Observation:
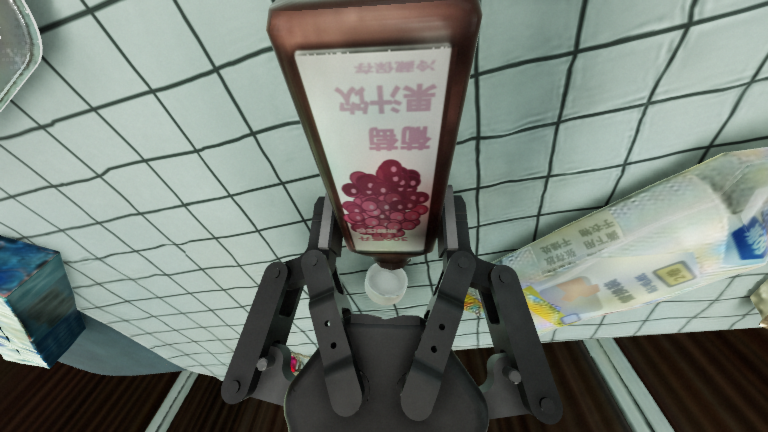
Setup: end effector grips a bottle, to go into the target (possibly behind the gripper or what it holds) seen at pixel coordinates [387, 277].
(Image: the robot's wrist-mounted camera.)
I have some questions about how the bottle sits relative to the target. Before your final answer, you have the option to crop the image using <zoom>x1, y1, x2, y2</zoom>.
<zoom>290, 110, 540, 360</zoom>
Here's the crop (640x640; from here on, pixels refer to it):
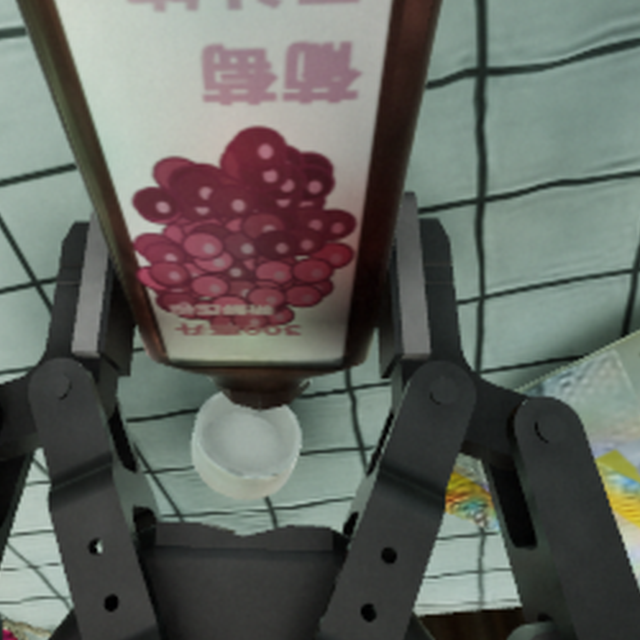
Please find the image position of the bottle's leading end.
(262, 361)
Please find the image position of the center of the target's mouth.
(248, 429)
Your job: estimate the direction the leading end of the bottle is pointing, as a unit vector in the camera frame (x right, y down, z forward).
[0.06, 0.60, 0.80]
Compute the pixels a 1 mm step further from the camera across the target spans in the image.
2.4
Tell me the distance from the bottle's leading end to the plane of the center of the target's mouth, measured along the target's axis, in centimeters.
3.9 cm
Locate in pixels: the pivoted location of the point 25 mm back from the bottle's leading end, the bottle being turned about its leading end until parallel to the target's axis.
(279, 301)
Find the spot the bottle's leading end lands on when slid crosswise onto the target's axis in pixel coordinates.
(270, 354)
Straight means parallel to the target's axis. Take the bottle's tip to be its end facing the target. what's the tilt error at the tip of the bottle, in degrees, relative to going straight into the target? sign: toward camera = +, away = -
-16°
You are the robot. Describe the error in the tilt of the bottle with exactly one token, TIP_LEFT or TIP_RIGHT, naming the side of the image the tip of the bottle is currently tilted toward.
TIP_RIGHT
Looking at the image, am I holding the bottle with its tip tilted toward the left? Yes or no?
No
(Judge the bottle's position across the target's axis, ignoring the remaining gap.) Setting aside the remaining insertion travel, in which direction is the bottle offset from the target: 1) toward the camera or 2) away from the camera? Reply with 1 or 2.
1
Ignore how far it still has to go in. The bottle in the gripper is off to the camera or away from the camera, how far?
To the camera, 4 mm.
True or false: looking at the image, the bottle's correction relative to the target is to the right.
True
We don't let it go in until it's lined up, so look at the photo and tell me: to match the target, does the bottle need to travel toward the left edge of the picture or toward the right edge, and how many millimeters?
Toward the right edge, 2 mm
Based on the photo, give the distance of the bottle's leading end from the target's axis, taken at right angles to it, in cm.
0.4 cm
